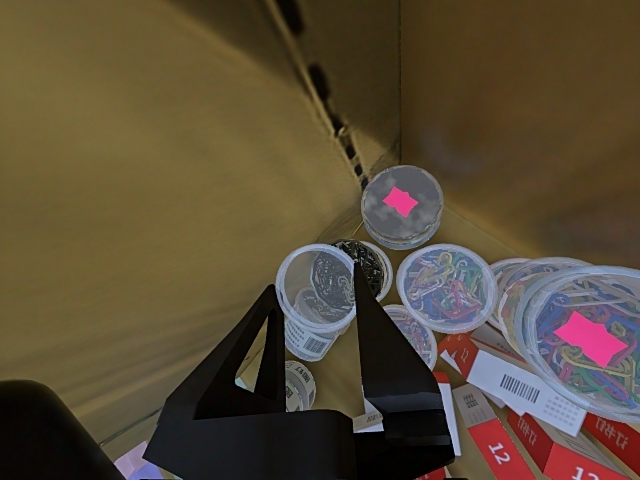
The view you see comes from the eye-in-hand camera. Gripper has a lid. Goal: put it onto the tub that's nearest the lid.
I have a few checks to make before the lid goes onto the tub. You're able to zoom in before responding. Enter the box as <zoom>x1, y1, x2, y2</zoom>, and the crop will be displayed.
<zoom>250, 200, 440, 390</zoom>
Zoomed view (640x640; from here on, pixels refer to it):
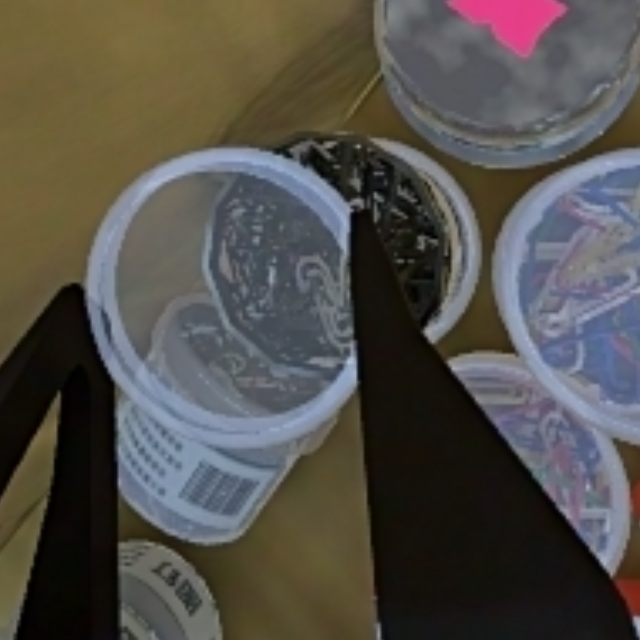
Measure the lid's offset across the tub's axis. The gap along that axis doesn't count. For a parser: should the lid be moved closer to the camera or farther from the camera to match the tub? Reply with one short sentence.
It should be moved closer to the camera.
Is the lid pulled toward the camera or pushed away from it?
pushed
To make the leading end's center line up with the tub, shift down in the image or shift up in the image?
Up
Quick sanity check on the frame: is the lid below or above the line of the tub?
Below
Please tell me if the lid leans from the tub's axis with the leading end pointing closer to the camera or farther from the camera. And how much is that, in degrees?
2° farther
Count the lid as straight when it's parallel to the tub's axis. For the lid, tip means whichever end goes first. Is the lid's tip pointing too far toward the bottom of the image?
No
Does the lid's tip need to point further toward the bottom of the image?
Yes
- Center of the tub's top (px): [317, 253]
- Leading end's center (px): [235, 290]
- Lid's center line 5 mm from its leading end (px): [228, 297]
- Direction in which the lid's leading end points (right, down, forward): [0.26, -0.06, 0.96]
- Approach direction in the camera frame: [0.33, 0.11, 0.94]
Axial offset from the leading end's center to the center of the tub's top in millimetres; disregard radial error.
Unclear from nearly end-on: probably 0 to 16 mm. A side view would settle it.
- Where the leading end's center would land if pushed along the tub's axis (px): [247, 287]
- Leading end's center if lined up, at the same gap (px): [308, 254]
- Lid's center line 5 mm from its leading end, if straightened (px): [226, 292]
